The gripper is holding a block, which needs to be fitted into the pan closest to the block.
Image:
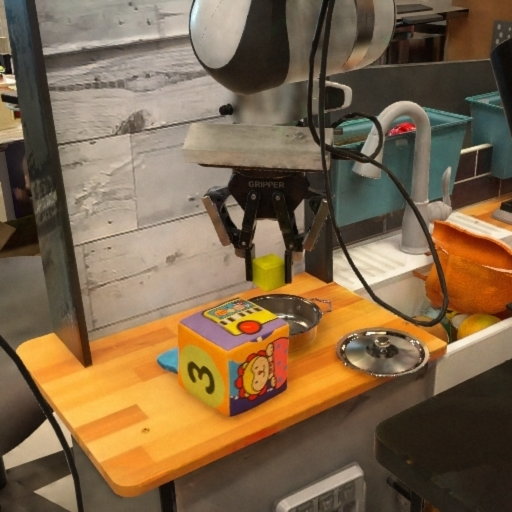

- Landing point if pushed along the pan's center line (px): [270, 316]
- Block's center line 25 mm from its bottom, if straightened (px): [269, 263]
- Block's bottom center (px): [269, 284]
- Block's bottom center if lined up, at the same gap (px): [276, 282]
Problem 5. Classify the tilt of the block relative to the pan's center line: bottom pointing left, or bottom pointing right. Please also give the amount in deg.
0°
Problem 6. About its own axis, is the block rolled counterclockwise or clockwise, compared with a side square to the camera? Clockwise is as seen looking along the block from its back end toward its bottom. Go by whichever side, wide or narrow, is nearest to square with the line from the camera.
Counterclockwise
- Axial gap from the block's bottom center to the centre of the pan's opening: 39.7 mm
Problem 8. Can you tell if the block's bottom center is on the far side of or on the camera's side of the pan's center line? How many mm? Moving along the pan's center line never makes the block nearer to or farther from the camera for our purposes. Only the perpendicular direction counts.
Hard to tell from this view: somewhere between 10.0 mm to the camera's side and 0.0 mm. I'd look again from closer, or from another side.
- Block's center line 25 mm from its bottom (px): [269, 263]
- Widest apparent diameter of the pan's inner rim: 85 px
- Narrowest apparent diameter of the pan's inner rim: 41 px
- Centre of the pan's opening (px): [277, 313]
